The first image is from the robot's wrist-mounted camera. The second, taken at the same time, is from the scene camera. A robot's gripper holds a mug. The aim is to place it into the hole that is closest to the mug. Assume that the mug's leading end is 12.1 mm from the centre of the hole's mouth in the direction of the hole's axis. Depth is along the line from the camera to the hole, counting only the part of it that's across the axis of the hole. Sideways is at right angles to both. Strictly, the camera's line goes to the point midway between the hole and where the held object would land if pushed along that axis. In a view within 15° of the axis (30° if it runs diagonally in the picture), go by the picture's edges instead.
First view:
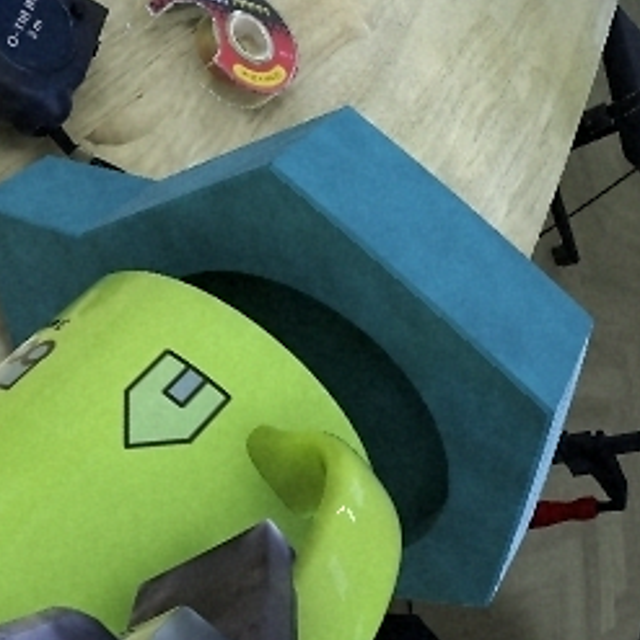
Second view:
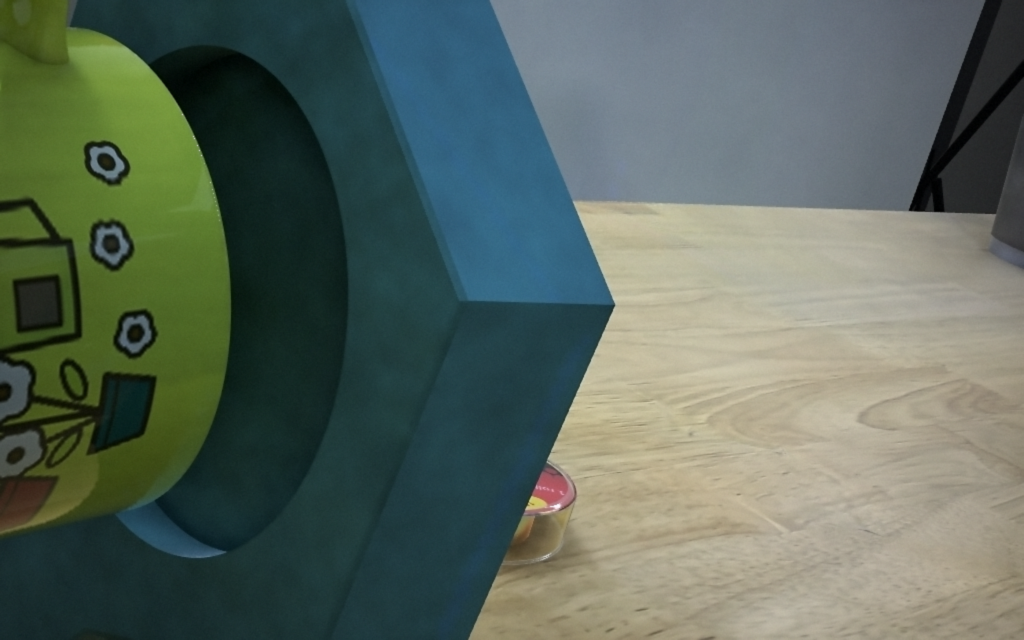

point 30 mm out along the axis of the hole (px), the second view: (32, 297)
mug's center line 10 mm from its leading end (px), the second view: (38, 277)

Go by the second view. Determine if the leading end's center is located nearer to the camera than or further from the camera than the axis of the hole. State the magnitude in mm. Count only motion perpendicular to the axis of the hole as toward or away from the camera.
12 mm further

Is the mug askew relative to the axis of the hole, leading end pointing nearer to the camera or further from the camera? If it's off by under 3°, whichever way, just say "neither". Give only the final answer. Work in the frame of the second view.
neither

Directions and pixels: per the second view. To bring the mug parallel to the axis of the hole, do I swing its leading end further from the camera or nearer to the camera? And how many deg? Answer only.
1° nearer
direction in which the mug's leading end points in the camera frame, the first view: [0.62, -0.59, 0.52]
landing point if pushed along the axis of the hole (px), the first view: (250, 385)
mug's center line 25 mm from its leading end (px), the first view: (150, 492)
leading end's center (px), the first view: (220, 416)
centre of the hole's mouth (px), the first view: (279, 428)
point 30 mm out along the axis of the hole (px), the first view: (207, 510)
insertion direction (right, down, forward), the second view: [0.72, 0.01, 0.70]

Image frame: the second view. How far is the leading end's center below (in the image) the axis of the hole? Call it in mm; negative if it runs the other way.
-5

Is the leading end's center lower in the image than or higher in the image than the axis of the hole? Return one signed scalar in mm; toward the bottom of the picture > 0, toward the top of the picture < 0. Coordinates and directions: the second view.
-5
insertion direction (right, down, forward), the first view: [0.59, -0.52, 0.63]
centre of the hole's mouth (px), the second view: (186, 301)

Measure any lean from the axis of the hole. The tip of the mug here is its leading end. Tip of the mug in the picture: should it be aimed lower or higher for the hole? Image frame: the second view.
lower

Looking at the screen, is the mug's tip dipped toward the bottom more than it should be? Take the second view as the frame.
No
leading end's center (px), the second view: (88, 271)
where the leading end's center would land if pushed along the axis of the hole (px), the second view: (147, 273)
